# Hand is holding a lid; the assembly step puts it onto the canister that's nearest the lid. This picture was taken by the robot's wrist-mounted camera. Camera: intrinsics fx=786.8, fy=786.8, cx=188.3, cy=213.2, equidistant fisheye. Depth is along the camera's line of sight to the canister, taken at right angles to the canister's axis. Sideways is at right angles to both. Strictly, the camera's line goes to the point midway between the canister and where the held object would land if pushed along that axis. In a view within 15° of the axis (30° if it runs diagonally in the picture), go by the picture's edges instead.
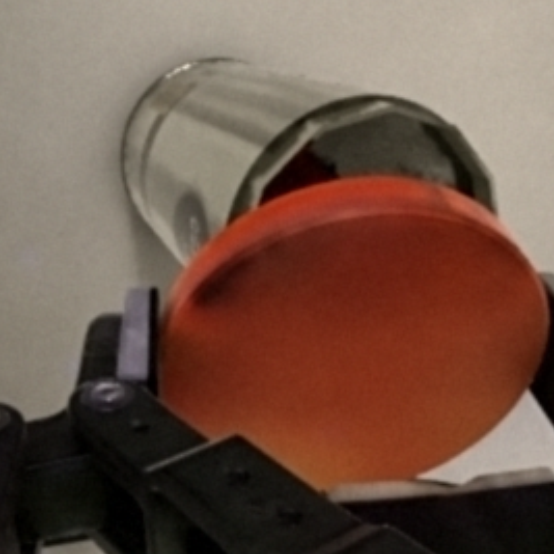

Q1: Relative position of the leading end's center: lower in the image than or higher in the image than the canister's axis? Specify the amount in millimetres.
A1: 18.7 mm lower
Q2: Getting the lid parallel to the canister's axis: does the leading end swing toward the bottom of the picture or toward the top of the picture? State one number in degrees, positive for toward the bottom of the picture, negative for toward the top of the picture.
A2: 23
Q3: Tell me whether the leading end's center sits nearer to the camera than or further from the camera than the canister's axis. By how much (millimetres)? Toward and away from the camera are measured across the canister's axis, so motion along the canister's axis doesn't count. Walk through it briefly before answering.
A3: Leading end at (350, 341), canister at (382, 255)
Gap along the axis ≈ 24.5 mm
Pushed straight on, it lands at (302, 299)
Its miss has a component of 39.9 px nearer to the camera
Scale that way ≈ 3.68 px/mm
Offset = 39.9 / 3.68 = 10.8 mm
=> 10.8 mm nearer
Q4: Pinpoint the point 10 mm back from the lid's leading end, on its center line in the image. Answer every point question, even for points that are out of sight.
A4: (359, 377)
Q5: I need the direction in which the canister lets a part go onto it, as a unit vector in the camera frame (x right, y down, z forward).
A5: [-0.26, -0.25, 0.93]
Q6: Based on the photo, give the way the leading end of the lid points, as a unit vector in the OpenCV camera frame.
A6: [-0.03, -0.56, 0.83]
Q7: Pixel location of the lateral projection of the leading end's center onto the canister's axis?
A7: (439, 290)
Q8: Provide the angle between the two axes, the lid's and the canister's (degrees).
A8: 23
